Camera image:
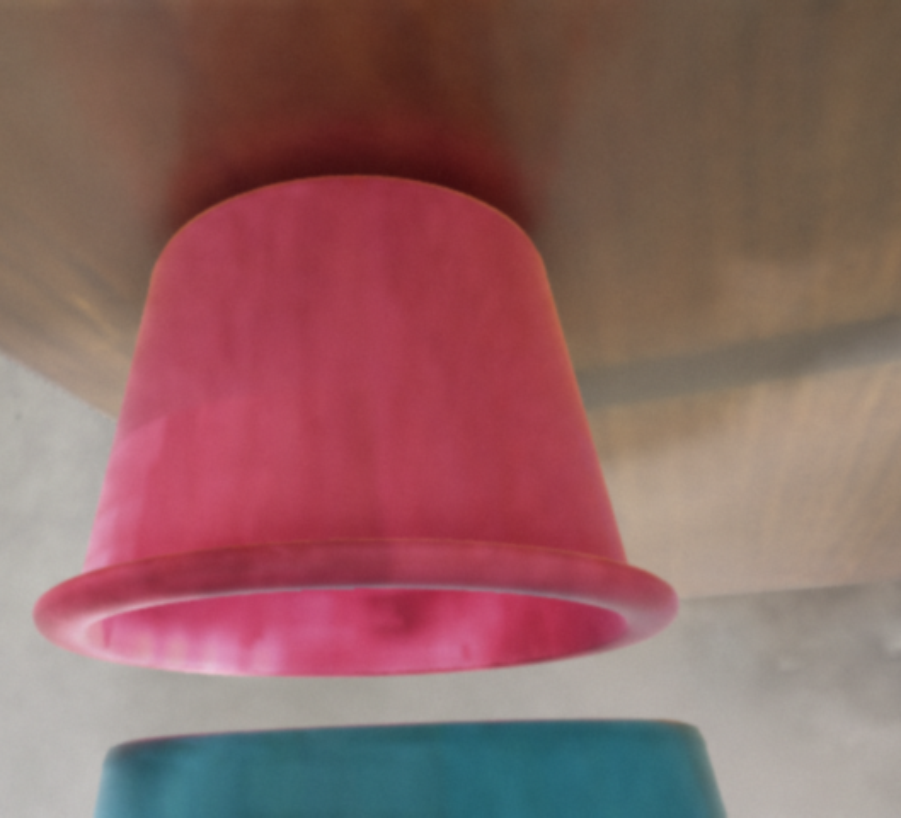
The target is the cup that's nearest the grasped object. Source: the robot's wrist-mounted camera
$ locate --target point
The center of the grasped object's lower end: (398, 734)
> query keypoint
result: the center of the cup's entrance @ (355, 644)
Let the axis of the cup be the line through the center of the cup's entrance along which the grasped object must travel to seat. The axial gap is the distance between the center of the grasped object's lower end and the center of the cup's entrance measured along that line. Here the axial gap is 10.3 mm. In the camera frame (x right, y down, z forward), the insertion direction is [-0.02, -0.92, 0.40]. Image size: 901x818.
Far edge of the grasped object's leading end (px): (394, 742)
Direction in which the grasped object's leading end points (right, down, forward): [-0.03, -0.92, 0.38]
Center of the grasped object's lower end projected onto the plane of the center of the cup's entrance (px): (394, 629)
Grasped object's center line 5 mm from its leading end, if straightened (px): (401, 789)
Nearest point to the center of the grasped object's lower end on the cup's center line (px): (357, 740)
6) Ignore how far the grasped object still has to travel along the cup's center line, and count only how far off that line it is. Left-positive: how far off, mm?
-4 mm
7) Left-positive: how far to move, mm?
4 mm
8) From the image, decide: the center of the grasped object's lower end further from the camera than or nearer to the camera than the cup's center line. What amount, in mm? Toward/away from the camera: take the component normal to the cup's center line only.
10 mm nearer
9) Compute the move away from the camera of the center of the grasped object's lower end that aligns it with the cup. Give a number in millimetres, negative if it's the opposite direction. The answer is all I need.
10
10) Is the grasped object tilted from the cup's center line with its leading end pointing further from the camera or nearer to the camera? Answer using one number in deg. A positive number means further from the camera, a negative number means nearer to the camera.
-1
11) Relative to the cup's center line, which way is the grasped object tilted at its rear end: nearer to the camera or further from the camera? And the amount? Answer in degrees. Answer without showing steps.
1° further
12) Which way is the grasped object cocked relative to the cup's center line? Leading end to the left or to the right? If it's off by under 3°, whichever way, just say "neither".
neither
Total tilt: 1°
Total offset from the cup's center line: 11 mm
